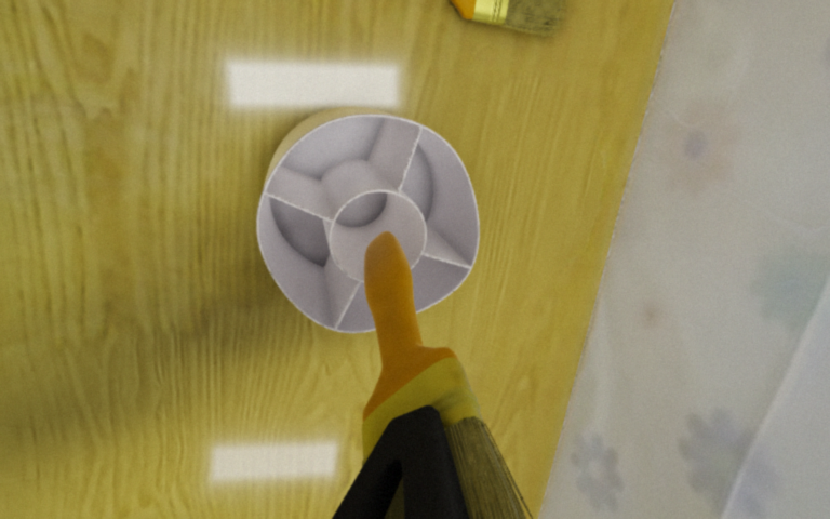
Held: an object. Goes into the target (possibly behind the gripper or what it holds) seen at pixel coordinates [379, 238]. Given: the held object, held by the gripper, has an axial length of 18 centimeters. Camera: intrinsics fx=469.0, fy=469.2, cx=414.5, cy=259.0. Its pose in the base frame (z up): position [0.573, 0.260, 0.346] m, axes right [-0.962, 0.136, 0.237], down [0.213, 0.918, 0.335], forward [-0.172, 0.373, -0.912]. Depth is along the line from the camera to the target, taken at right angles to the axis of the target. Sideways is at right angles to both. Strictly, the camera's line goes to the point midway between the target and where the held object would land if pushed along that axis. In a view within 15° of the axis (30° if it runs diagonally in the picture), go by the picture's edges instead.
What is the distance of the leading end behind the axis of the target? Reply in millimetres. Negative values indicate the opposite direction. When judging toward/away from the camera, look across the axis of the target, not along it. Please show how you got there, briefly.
Leading end at (379, 239), target at (379, 238)
Gap along the axis ≈ 2.8 mm
Pushed straight in, it lands at (378, 238)
Its miss has a component of 0.6 px toward the viewer
Scale that way ≈ 1.82 px/mm
Offset = 0.6 / 1.82 = 0.3 mm
Final answer: -0.3
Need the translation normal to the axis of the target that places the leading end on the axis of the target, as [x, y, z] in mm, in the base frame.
[-0.2, 0.3, 0.0]
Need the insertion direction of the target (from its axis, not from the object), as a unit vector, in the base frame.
[0.00, 0.00, -1.00]
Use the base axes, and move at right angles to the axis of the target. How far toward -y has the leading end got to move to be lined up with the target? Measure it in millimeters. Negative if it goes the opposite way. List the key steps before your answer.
Move to the right ≈ 0.1 mm, along [-0.95, -0.32, 0.00]
Move away from the viewer ≈ 0.3 mm, along [-0.32, 0.95, 0.00]
y: 0.1 × -0.32 + 0.3 × 0.95 = 0.3 mm
Final answer: -0.3
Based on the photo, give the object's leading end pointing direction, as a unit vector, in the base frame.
[-0.10, -0.09, -0.99]
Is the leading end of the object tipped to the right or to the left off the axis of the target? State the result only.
right
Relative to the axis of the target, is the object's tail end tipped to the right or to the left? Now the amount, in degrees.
left, 7°
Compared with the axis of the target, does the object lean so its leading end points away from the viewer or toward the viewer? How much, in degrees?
toward, 3°
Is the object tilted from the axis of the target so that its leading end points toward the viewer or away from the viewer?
toward
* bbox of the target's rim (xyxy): [331, 192, 424, 282]
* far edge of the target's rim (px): (400, 275)
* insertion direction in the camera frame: [-0.24, -0.34, 0.91]
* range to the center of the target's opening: 24.5 cm
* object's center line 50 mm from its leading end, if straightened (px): (399, 275)
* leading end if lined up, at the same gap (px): (379, 240)
